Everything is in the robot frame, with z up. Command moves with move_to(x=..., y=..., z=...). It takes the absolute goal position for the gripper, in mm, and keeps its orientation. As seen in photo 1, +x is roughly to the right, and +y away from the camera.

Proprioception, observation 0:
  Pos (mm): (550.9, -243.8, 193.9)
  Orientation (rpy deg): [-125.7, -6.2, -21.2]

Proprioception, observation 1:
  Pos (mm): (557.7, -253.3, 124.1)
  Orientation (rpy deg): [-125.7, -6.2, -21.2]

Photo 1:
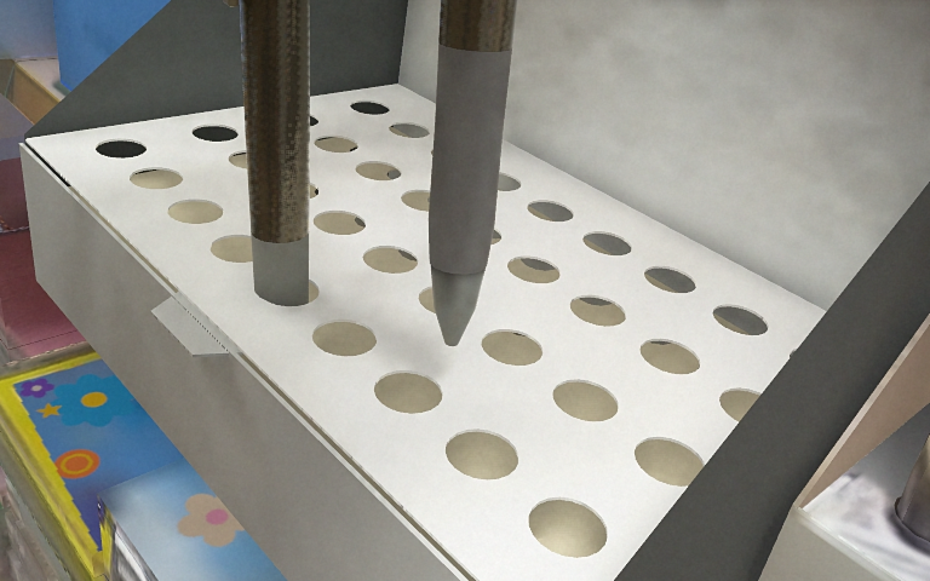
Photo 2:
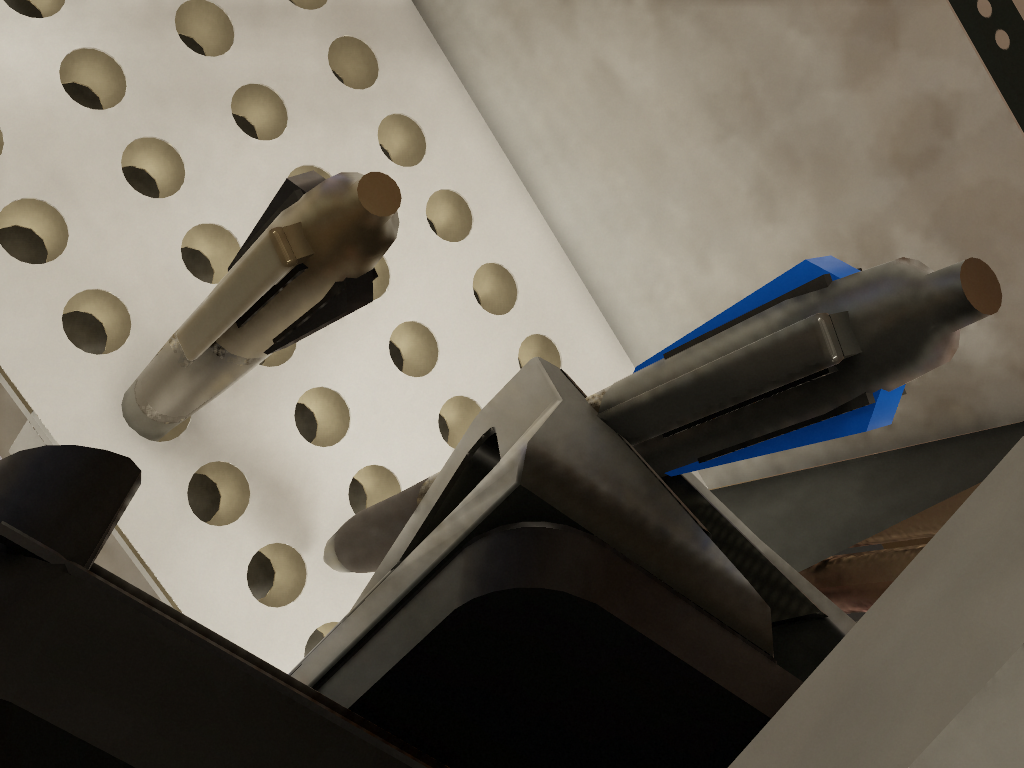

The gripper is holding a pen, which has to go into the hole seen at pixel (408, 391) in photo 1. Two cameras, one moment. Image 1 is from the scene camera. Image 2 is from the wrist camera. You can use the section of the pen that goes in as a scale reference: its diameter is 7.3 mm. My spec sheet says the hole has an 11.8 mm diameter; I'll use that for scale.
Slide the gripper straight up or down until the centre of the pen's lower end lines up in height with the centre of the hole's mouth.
move_to(x=557.7, y=-253.3, z=115.3)
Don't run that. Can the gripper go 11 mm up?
move_to(x=557.7, y=-253.3, z=135.1)
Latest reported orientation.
[-125.7, -6.2, -21.2]
